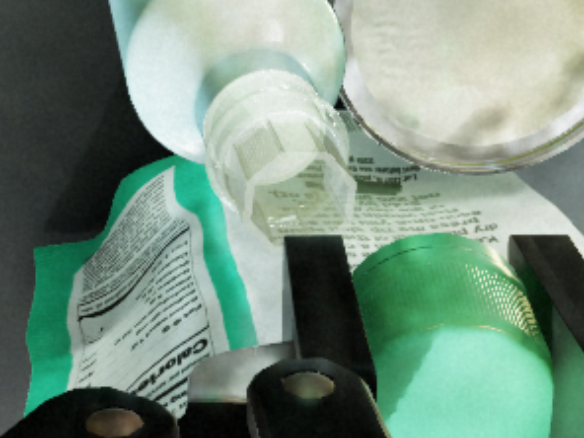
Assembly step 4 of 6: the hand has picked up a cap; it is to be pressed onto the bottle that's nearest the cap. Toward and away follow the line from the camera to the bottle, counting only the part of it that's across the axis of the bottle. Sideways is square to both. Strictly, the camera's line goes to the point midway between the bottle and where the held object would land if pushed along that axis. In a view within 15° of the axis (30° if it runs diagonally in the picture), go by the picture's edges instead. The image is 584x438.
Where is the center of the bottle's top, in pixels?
[299, 203]
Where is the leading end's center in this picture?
[430, 316]
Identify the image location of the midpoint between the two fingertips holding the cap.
[425, 306]
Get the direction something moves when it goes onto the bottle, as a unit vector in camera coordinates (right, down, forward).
[-0.13, -0.33, 0.93]
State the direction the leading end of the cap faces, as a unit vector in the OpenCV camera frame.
[0.01, -0.37, 0.93]
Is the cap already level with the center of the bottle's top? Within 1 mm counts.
No
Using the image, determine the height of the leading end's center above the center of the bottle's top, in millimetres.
52.8
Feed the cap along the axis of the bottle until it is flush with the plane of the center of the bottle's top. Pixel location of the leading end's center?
[336, 148]
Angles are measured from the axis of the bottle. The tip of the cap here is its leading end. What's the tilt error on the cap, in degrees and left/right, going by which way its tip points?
8° right
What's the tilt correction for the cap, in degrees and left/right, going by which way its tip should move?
8° left
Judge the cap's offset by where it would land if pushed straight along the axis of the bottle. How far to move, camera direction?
6.2 mm away from the camera.
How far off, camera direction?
6.2 mm too close to the camera.
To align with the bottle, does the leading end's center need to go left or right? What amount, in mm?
9.6 mm left
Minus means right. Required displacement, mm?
9.6 mm
